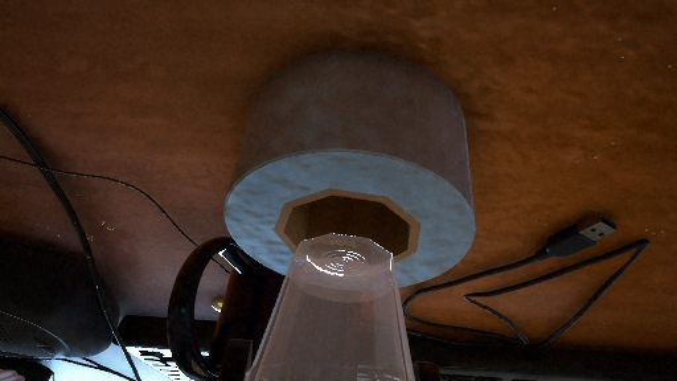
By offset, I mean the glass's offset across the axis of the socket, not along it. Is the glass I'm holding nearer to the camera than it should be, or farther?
It's nearer than it should be.

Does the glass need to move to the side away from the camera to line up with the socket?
Yes

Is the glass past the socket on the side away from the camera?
No

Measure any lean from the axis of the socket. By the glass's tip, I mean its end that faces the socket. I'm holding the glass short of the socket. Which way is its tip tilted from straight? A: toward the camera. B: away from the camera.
A

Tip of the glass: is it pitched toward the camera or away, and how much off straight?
Toward, 2°
